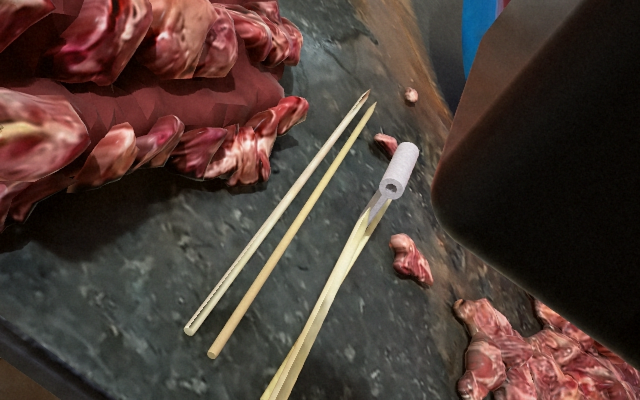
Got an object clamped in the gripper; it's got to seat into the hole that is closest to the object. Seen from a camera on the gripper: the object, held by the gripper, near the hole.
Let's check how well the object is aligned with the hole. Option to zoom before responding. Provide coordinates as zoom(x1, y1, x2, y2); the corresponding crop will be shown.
zoom(320, 180, 420, 280)
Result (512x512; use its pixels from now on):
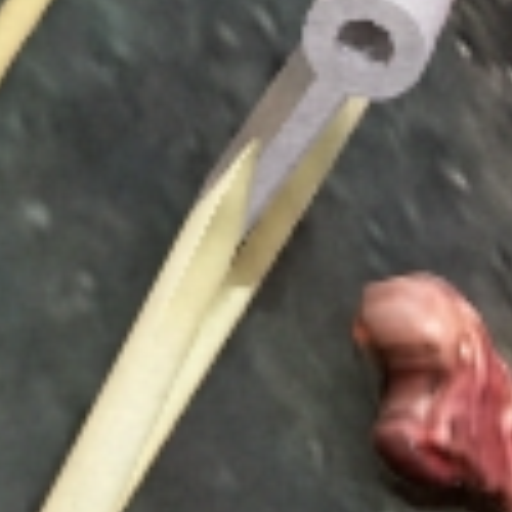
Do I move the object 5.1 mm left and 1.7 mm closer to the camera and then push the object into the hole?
No. That move goes the wrong way. Swing the object's tail end 4° farther from the camera, pivoting on its leading end. Move the object 5.1 mm right and 1.7 mm closer to the camera. Then push it straight in.
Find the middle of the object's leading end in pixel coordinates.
x=256, y=141
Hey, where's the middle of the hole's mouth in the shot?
x=364, y=46
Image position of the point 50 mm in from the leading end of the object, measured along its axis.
x=100, y=466
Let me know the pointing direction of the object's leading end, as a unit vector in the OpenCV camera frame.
[0.30, -0.47, 0.83]
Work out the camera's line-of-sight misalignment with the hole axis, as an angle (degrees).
34°
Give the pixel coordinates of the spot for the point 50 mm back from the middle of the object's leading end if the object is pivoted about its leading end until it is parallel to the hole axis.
x=83, y=500
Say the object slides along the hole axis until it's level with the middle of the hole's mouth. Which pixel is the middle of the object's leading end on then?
x=306, y=36
